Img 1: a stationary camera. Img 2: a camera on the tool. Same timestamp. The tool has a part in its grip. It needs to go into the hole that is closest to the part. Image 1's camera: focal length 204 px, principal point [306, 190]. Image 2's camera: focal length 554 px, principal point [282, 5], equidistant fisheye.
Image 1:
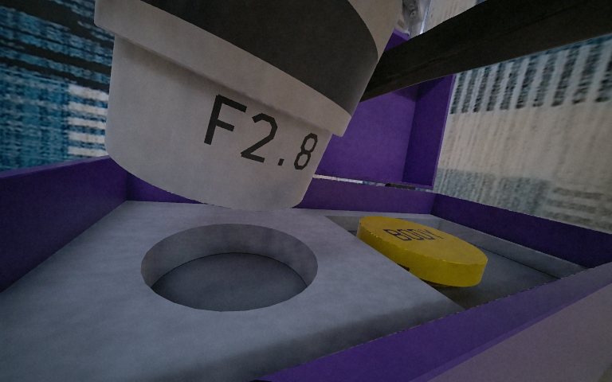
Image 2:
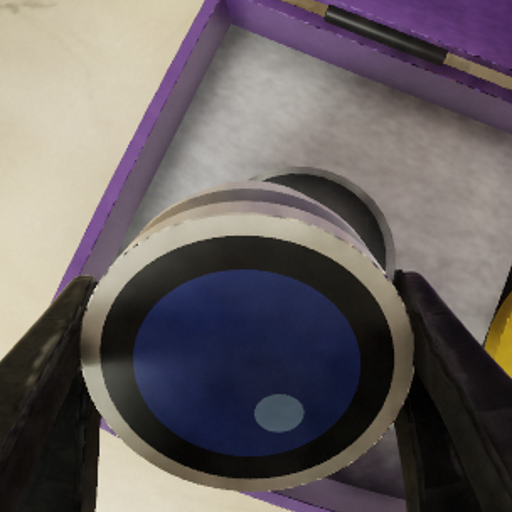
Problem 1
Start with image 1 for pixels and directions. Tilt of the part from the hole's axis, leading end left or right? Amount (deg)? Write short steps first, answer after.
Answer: Leading end at [224, 164]
30 mm back along its center line: [258, 51]
If it were straight, that would be at [236, 50]
The difference has a component of 23.5 px right
At about 4.32 px/mm, that's 23.5 / 4.32 = 5.4 mm
Its back end leans asin(5.4 / 30) = 10° that way, so its leading end points left
Final answer: left, 10°

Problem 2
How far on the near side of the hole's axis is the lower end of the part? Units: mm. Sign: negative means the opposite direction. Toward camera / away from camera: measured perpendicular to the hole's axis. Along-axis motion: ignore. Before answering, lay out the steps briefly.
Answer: Leading end at [224, 164], hole at [241, 252]
Gap along the axis ≈ 32.2 mm
Pushed straight in, it lands at [213, 266]
Its miss has a component of 14.9 px to the near side
Scale that way ≈ 1.53 px/mm
Offset = 14.9 / 1.53 = 9.7 mm
Final answer: 9.7

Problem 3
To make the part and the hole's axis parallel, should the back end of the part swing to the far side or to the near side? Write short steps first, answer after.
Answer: If it were straight, the part would be seen about 84° from end-on
It's seen about 71° from end-on
Its back end leans 84 - 71 = 13° to the near side, so its leading end points to the far side
Final answer: far side
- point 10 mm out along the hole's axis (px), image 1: [244, 226]
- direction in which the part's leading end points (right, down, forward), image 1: [-0.40, 0.86, 0.31]
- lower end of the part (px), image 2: [250, 279]
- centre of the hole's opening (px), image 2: [298, 261]
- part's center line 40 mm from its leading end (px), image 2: [247, 354]
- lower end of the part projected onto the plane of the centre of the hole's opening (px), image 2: [257, 274]
